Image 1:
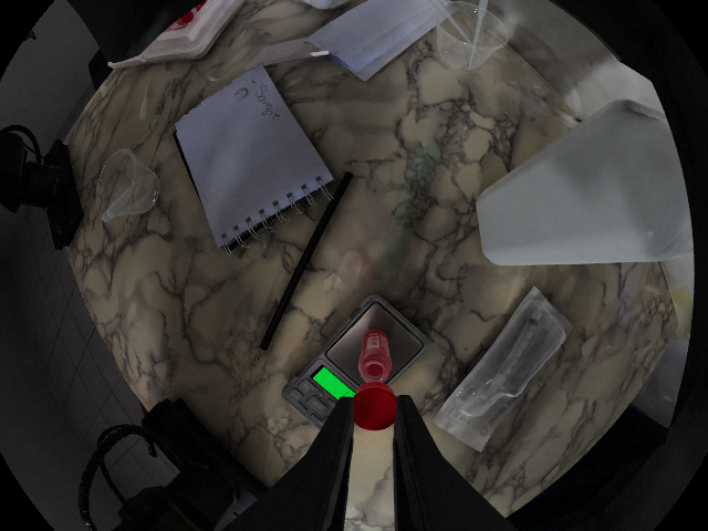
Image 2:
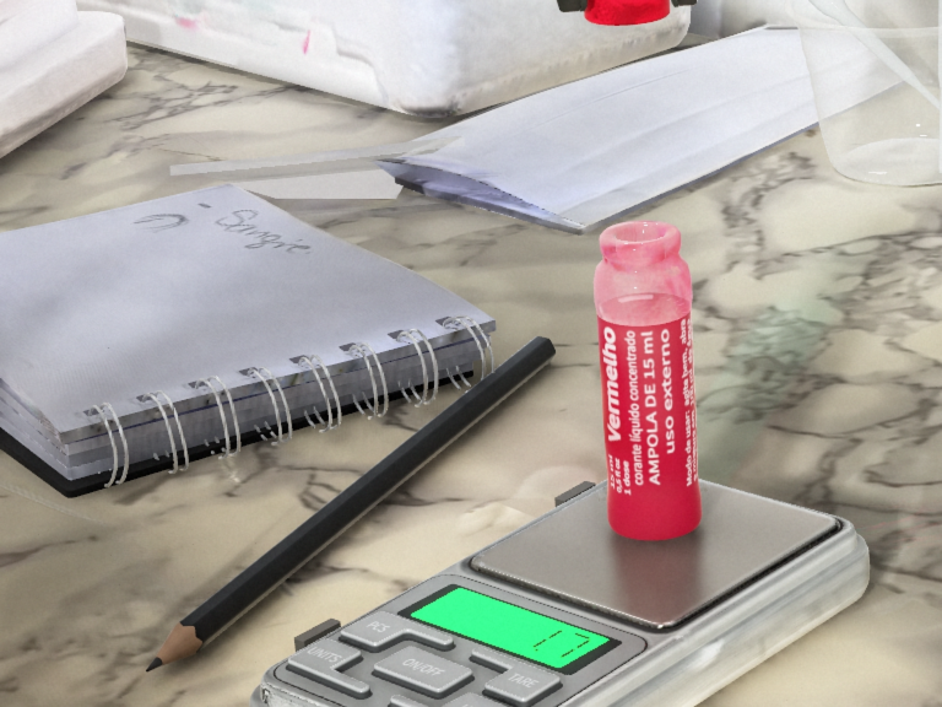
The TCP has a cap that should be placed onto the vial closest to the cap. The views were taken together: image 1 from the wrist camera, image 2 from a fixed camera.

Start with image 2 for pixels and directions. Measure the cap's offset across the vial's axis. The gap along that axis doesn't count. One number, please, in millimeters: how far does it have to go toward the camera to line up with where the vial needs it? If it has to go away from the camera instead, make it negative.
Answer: +5 mm
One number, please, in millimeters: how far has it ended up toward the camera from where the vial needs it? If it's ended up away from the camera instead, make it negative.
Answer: -5 mm
